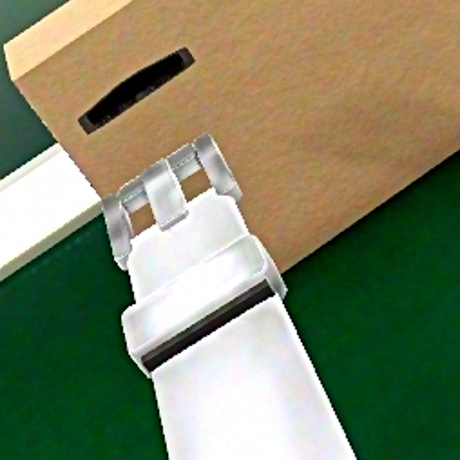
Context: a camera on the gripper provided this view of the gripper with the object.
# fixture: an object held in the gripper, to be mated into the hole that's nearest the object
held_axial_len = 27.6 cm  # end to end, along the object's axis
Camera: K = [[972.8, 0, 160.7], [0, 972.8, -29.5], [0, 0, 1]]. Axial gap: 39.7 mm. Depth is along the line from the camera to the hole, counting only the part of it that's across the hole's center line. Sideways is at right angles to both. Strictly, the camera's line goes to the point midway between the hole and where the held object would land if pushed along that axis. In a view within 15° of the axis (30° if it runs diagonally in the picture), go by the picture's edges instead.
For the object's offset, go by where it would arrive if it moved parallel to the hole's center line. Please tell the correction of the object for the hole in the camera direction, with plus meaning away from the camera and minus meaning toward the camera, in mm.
+4 mm
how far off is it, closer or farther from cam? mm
closer, 4 mm
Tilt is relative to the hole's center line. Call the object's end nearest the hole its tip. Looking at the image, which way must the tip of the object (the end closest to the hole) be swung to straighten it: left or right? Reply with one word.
left
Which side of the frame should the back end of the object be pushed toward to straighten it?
Right
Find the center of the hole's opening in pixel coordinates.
(135, 88)
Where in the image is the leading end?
(157, 167)
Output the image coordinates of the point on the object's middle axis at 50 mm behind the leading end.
(219, 387)
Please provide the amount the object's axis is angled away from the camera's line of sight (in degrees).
30°
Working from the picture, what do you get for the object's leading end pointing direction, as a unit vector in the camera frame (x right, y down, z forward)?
[-0.14, -0.30, 0.94]
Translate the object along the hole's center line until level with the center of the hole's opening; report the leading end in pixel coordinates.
(112, 79)
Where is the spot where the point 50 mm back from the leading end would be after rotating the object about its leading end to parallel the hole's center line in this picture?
(257, 365)
